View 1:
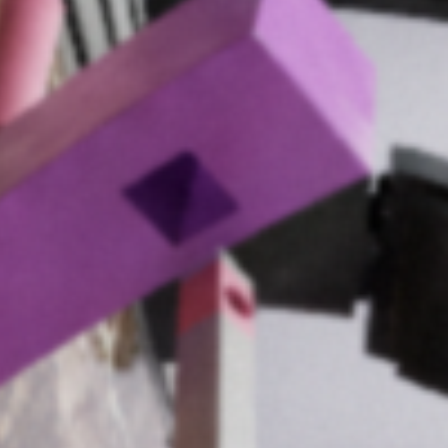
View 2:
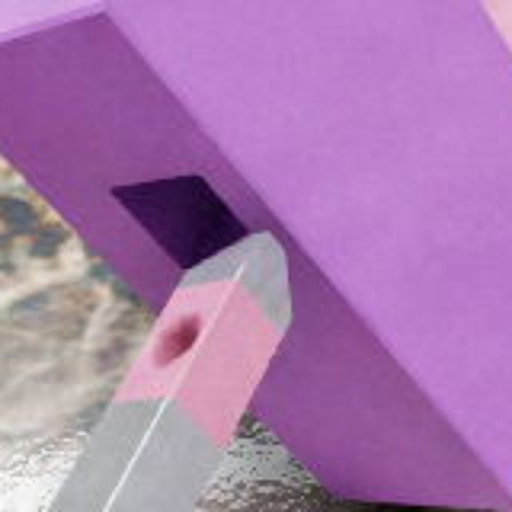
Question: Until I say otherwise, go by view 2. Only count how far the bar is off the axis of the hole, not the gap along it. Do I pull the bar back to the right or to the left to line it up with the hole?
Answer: left
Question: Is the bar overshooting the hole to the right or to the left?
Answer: right
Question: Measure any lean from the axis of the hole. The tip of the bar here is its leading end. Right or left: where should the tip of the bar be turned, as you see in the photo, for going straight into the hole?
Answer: left
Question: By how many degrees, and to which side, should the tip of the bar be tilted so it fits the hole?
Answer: 2° to the left
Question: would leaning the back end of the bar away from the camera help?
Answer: yes
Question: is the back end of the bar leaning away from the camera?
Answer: no
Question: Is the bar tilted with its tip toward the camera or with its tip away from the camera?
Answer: It's tilted 5° with its tip away from the camera.
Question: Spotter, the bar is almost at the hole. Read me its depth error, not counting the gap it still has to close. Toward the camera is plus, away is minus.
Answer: +7.1 mm
